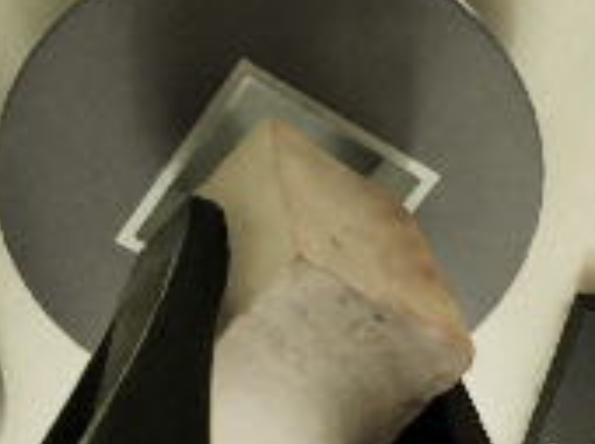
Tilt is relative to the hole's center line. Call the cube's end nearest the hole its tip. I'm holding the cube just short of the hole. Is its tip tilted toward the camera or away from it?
Toward the camera.

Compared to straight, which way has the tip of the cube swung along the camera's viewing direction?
Toward the camera

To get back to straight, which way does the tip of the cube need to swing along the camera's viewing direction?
Away from the camera

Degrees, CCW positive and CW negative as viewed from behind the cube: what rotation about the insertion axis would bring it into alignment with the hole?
8°

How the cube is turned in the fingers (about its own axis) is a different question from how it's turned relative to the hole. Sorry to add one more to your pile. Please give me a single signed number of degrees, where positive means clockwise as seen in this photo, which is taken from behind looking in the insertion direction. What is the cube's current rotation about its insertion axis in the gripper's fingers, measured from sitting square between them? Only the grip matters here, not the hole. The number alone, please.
6

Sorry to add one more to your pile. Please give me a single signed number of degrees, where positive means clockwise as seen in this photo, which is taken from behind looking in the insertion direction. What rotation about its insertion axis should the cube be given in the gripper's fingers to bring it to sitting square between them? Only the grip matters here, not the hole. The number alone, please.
-6

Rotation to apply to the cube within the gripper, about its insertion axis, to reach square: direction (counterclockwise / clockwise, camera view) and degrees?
counterclockwise, 6°

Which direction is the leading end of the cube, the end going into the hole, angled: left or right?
left
